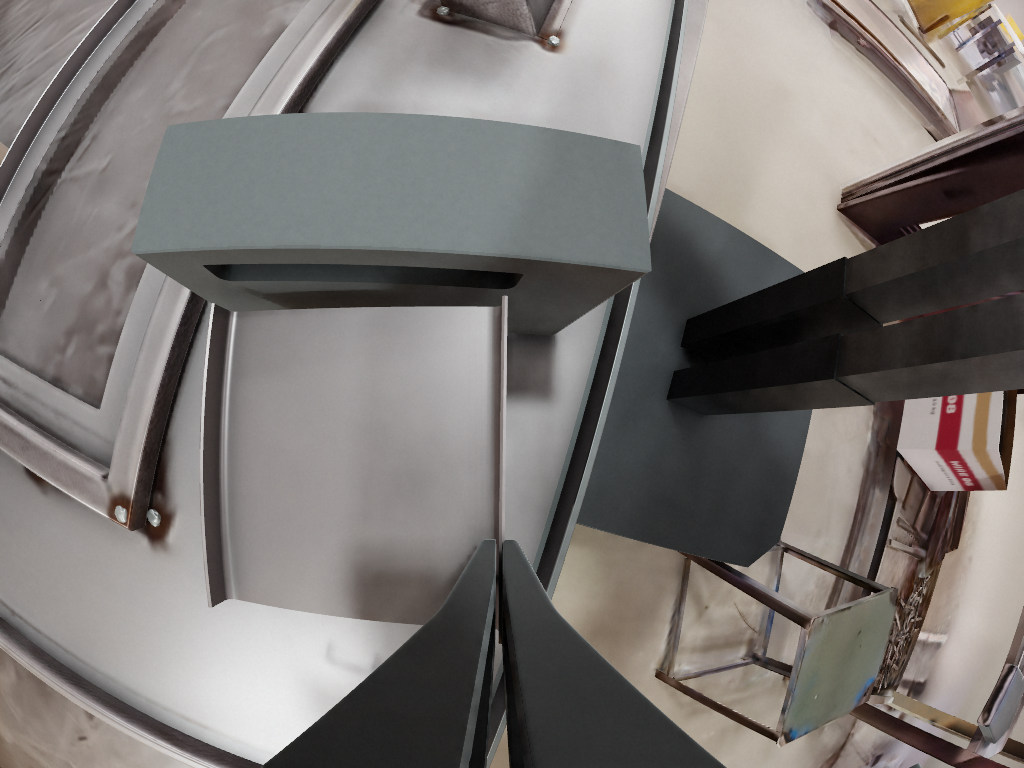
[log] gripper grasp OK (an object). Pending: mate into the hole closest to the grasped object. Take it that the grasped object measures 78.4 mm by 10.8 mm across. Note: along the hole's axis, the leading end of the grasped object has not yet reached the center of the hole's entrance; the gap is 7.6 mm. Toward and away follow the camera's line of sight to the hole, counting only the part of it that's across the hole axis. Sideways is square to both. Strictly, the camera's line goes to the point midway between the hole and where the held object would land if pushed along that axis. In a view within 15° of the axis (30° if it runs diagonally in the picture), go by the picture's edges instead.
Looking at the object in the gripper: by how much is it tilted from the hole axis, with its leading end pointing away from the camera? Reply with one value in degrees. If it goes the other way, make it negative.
+1

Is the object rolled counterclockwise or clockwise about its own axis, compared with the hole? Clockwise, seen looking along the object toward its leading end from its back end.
Counterclockwise

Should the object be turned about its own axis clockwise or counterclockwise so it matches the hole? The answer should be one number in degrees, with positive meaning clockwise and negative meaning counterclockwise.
+10
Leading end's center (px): (349, 303)
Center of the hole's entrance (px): (358, 274)
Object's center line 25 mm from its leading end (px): (343, 403)
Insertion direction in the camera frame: [0.02, -1.00, 0.09]
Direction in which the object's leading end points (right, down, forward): [0.01, -0.99, 0.11]
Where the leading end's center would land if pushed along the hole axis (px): (352, 274)
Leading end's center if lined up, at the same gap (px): (355, 303)
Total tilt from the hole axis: 1 deg
